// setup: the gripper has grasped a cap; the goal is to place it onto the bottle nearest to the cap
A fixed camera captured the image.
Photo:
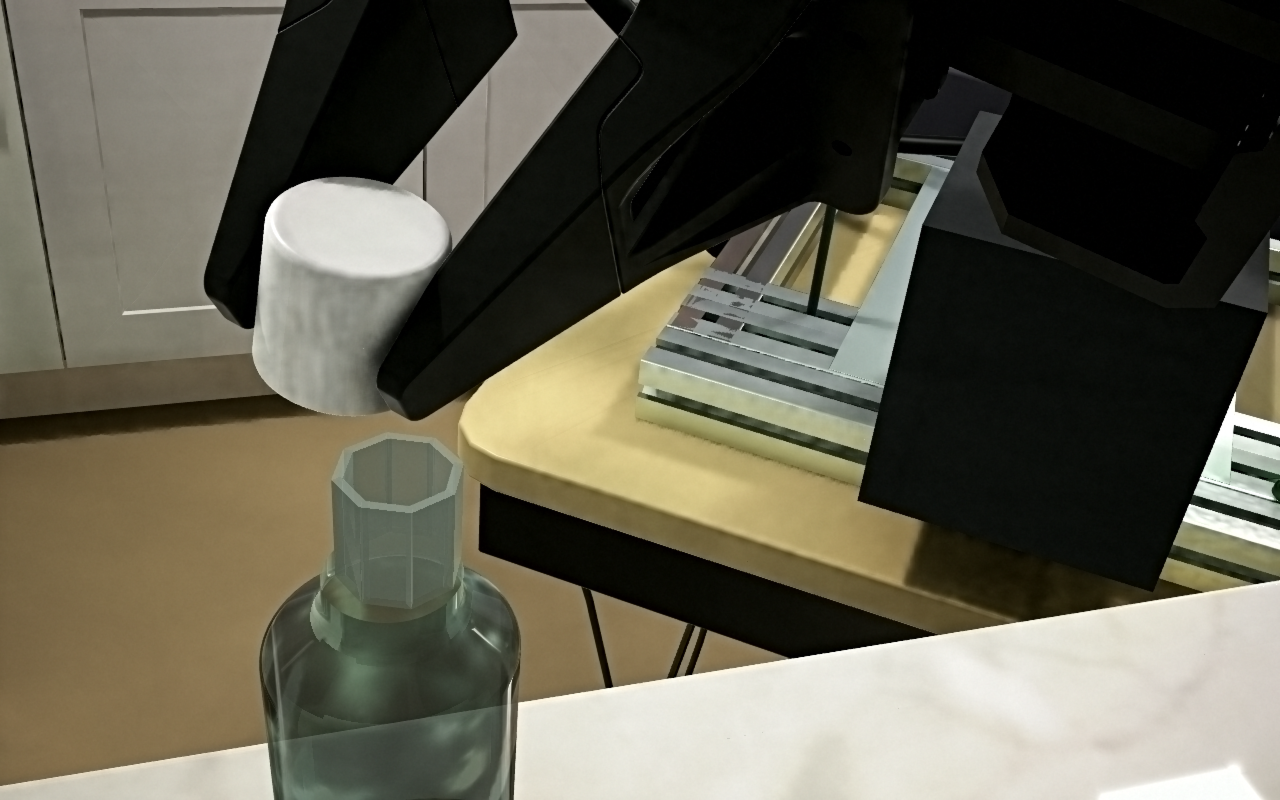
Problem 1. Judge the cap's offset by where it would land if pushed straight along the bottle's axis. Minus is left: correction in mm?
6.9 mm

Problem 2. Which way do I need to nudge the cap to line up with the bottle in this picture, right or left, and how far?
Right, 6.9 mm

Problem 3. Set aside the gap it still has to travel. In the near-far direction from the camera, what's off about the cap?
It's too far from the camera.

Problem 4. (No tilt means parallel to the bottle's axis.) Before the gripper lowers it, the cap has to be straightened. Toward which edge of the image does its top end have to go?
Left

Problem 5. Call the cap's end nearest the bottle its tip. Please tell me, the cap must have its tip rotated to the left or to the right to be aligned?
To the right.

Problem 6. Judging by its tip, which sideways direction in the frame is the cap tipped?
Left

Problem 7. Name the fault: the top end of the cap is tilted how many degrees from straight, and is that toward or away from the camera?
6 degrees toward the camera

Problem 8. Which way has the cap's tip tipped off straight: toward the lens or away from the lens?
Away from the lens, by 6°.
